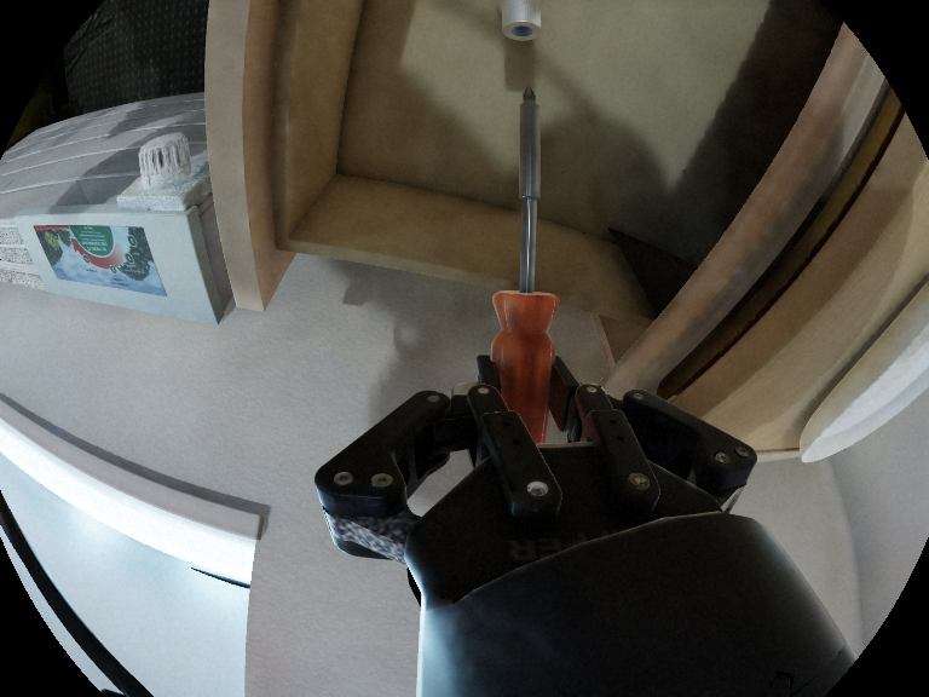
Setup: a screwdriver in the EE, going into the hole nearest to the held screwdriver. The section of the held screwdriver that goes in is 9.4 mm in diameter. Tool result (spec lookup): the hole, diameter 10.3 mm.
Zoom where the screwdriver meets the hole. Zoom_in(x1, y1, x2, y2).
zoom_in(470, 0, 650, 180)
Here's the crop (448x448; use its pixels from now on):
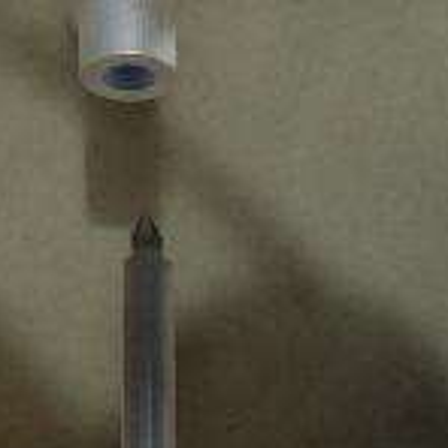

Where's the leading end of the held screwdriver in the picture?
(146, 214)

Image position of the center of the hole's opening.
(128, 78)

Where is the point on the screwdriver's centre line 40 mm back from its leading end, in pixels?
(148, 397)

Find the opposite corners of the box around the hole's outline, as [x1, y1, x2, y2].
[102, 64, 155, 91]

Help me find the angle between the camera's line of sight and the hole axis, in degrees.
55.0°

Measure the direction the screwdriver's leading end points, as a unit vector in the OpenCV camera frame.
[0.02, -0.97, -0.24]

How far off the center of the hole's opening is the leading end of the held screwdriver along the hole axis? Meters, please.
0.0298 m

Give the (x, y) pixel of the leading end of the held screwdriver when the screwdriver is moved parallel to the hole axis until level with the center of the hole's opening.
(141, 96)

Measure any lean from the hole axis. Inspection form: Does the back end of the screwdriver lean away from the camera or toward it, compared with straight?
The back end leans 4.0° toward the camera.

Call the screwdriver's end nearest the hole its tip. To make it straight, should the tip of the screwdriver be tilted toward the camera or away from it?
The tip should be tilted 4.0° toward the camera.

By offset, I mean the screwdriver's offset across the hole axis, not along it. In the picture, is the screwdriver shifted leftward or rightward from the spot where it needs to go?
It's shifted rightward.

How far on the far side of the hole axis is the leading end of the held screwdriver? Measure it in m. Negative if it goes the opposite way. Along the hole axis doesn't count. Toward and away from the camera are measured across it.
0.0073
